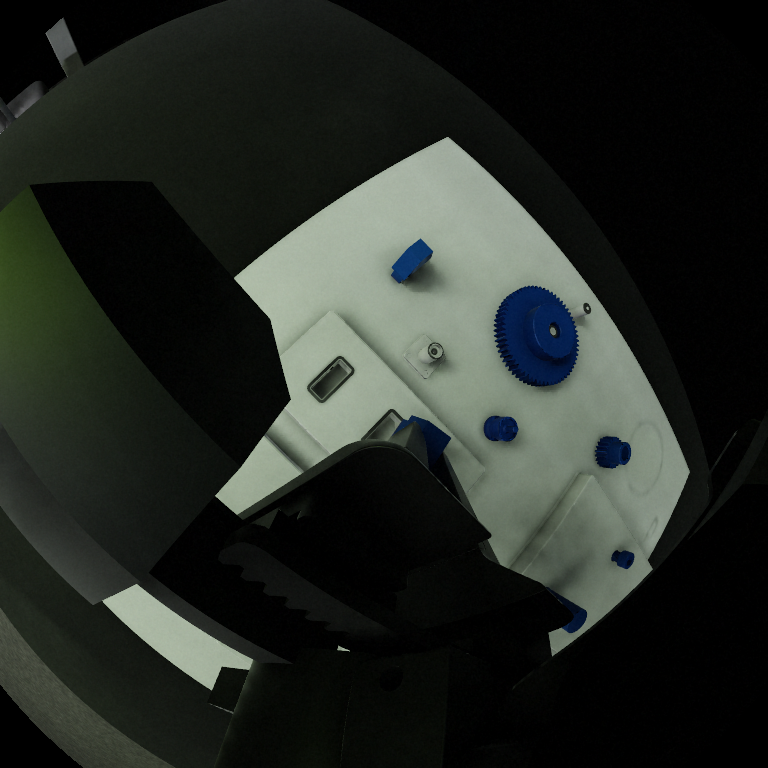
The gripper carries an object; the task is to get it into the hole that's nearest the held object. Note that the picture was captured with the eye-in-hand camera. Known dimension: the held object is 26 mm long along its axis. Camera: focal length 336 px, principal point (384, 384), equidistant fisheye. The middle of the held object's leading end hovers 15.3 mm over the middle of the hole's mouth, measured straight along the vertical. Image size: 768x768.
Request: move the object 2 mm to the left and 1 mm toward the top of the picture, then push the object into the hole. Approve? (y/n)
No. Tilt the object's back end 6° to the left and 8° toward the top of the picture, pivoting on its leading end. Then make that move, and guide it straight in.
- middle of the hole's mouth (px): (385, 434)
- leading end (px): (399, 439)
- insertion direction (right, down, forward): [-0.22, 0.09, 0.97]
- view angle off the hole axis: 14°
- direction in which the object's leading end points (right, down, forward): [-0.32, -0.05, 0.95]
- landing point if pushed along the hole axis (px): (390, 437)
